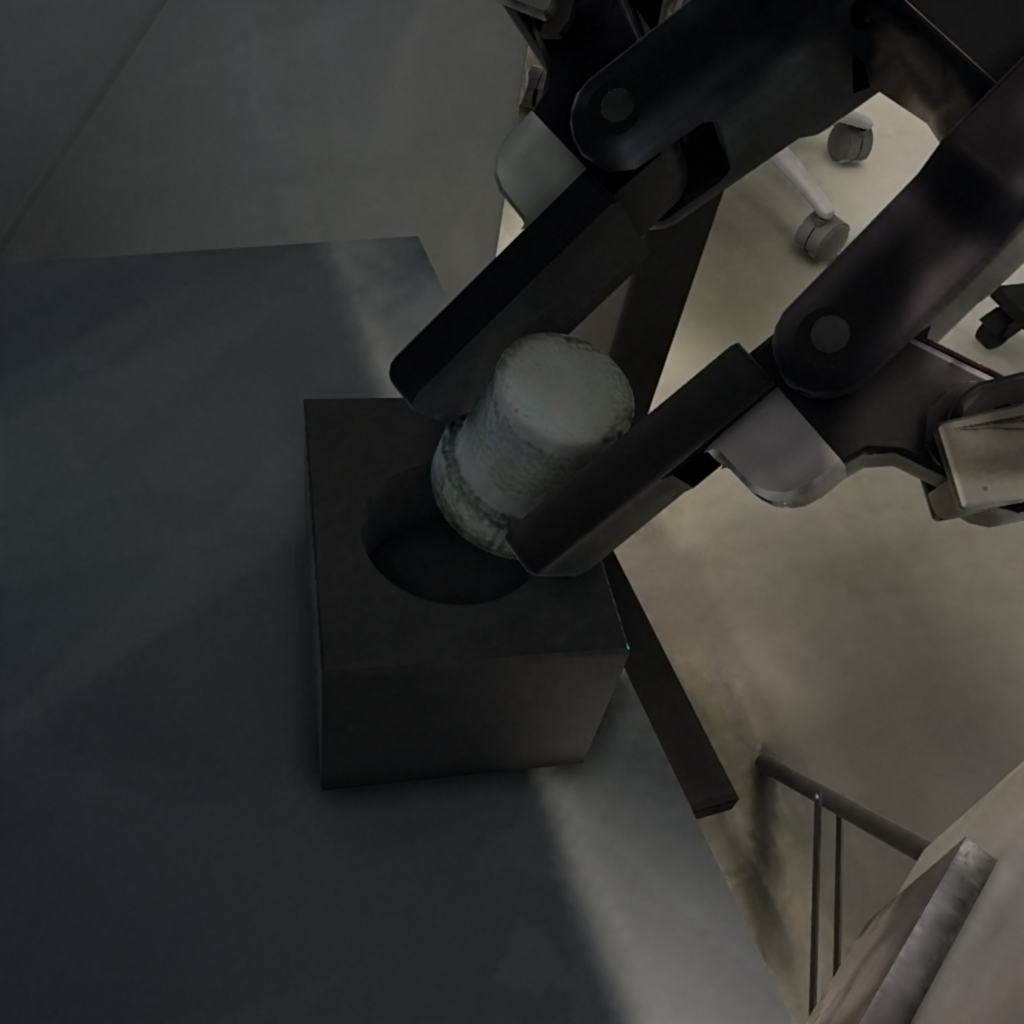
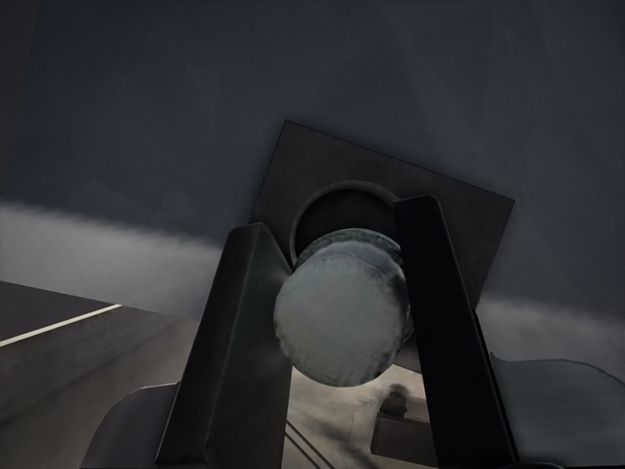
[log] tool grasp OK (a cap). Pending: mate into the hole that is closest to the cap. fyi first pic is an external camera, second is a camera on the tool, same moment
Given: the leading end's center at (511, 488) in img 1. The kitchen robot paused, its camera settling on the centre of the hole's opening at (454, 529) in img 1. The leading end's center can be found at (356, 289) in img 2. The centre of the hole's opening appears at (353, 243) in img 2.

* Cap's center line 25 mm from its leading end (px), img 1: (569, 384)
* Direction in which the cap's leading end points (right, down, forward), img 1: [-0.30, 0.52, 0.80]
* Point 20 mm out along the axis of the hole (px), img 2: (362, 245)
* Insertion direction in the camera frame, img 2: [0.03, 0.01, 1.00]
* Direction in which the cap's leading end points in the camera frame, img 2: [0.23, -0.06, 0.97]
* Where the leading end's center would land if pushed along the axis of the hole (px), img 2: (354, 286)
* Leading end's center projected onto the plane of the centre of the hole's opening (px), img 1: (506, 510)
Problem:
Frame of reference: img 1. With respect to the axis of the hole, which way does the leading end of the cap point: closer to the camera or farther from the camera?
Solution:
Farther
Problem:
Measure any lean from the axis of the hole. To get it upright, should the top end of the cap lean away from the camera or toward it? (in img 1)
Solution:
away
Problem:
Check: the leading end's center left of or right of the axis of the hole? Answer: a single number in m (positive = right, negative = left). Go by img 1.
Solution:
0.0074
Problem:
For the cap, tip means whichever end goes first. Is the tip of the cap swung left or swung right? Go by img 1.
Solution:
It's swung left.
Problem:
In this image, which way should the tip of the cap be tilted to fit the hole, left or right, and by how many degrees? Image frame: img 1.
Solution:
Right, 10 degrees
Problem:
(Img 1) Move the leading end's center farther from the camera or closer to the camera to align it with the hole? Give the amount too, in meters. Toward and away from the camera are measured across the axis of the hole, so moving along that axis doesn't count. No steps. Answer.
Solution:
Closer, 0.0058 m
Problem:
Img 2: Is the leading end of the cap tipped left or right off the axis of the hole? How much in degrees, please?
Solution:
Right, 12°
